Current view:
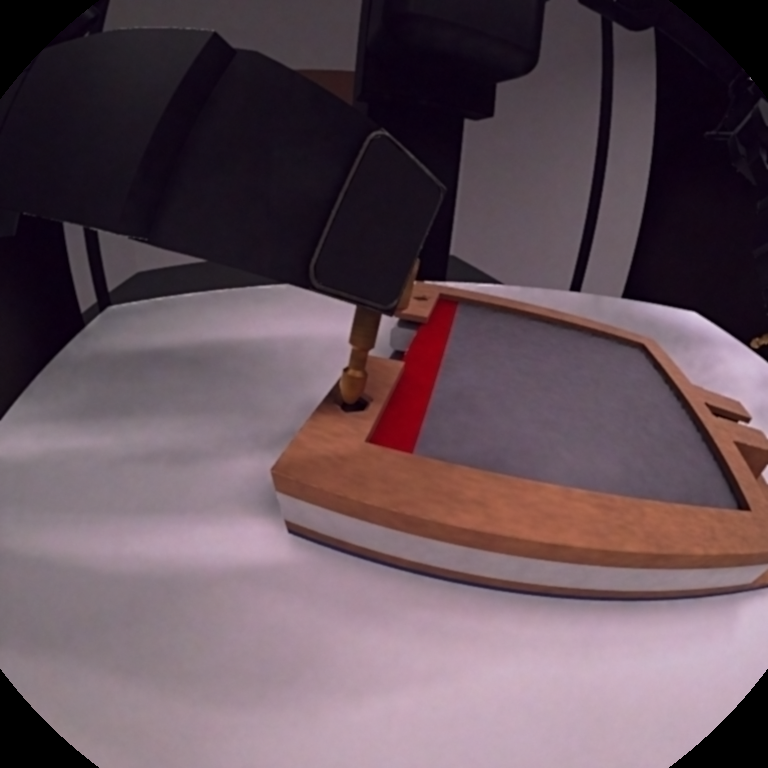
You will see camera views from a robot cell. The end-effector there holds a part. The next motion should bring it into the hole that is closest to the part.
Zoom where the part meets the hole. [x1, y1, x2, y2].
[260, 250, 420, 410]
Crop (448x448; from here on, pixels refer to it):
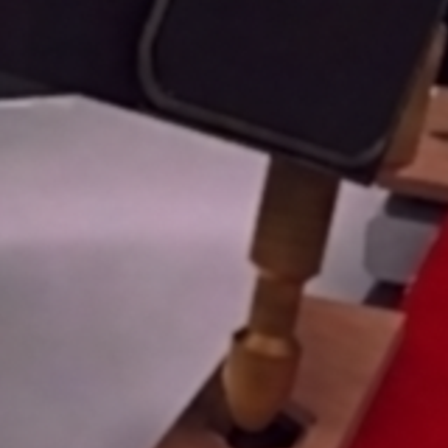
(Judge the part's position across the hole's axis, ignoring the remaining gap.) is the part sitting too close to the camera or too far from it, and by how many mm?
too close to the camera, 3.8 mm
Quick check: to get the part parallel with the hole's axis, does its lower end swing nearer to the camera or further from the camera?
Further
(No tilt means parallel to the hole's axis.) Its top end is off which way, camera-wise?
Away from the camera.
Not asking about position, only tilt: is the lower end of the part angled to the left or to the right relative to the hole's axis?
Left
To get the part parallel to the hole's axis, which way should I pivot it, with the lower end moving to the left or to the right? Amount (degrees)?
11 deg right
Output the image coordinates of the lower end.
(249,426)
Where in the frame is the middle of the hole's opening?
(261,422)
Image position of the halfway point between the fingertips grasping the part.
(388,0)
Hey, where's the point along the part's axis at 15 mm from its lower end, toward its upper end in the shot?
(285,256)
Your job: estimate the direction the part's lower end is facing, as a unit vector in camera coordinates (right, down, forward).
[-0.23, 0.92, 0.32]
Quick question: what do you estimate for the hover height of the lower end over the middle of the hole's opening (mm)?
2.4
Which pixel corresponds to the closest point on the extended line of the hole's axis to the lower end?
(261,400)
